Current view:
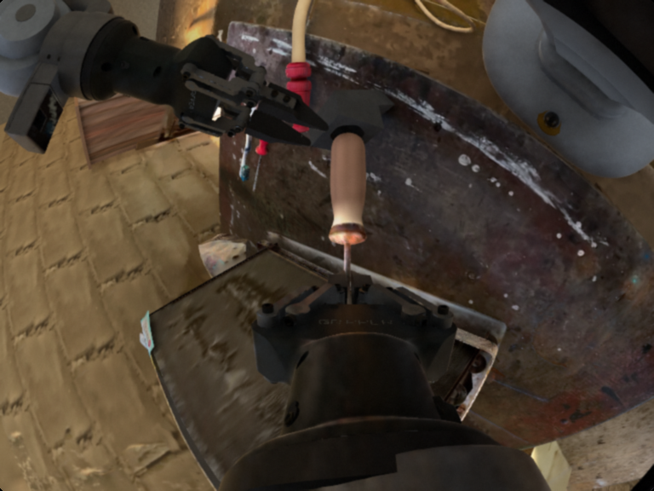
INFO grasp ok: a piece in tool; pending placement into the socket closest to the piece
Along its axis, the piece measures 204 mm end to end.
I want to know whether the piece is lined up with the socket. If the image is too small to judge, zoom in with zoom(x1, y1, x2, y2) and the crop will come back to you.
zoom(260, 90, 420, 250)
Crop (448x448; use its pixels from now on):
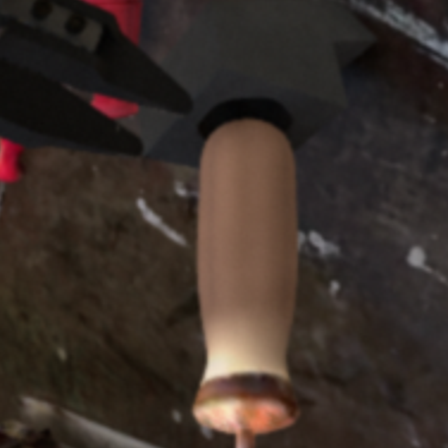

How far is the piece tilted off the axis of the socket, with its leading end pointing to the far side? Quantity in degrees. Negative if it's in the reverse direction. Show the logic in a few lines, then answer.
If it were straight, the piece would be seen about 56° from end-on
It's seen about 55° from end-on
Its rear end leans 56 - 55 = 1° to the near side, so its leading end points to the far side
Answer: 1

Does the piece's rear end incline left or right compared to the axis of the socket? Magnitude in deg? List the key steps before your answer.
Leading end at (247, 133)
50 mm back along its center line: (248, 263)
If it were straight, that would be at (267, 263)
The difference has a component of 18.6 px left
At about 3.14 px/mm, that's 18.6 / 3.14 = 5.9 mm
Its rear end leans asin(5.9 / 50) = 7° that way, so its leading end points right
Answer: Left, 7°
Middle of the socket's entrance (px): (245, 124)
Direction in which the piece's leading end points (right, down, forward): [0.02, -0.97, 0.22]
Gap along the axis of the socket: 3.8 mm
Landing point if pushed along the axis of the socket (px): (245, 124)
